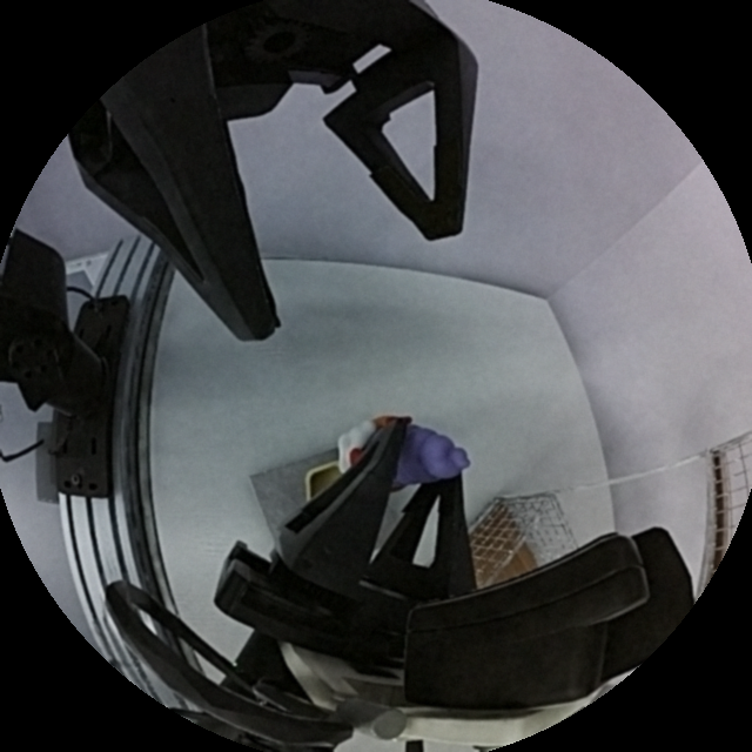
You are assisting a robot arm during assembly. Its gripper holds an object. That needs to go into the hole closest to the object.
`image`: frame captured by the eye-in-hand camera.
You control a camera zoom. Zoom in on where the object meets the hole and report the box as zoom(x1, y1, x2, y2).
zoom(270, 350, 470, 550)
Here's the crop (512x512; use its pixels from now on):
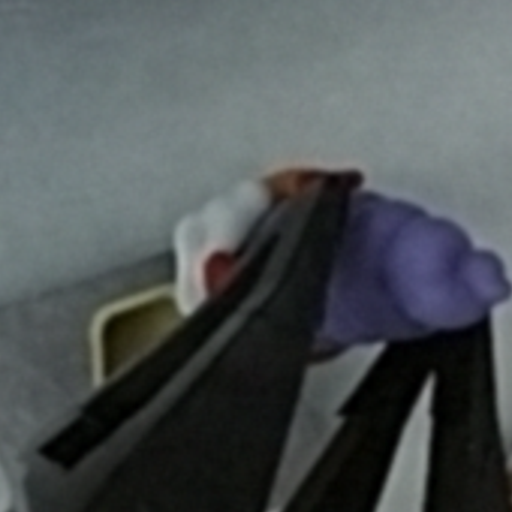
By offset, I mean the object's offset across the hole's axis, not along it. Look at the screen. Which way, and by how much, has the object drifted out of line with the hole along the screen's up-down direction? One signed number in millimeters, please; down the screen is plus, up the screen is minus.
-29 mm
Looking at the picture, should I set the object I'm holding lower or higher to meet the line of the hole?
lower
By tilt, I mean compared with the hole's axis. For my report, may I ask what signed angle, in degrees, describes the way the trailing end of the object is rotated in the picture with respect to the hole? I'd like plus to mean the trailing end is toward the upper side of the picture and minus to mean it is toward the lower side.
-8°
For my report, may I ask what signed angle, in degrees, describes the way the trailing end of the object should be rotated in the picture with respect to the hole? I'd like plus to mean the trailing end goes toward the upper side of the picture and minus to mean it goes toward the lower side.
+8°
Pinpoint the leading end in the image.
[239, 264]
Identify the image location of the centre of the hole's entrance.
[163, 359]
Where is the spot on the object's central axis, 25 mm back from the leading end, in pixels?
[268, 264]
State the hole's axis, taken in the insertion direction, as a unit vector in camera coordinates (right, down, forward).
[-0.34, 0.39, 0.86]
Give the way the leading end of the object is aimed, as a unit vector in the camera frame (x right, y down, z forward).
[-0.35, 0.26, 0.90]
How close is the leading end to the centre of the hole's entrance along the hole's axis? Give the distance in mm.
Unclear when looking along the axis: probably 15 to 38 mm. A look from the side would settle it.
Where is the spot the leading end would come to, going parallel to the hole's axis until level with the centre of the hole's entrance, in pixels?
[214, 274]
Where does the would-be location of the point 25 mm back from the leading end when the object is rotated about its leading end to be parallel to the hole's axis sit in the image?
[267, 252]
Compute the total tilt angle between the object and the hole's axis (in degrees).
8
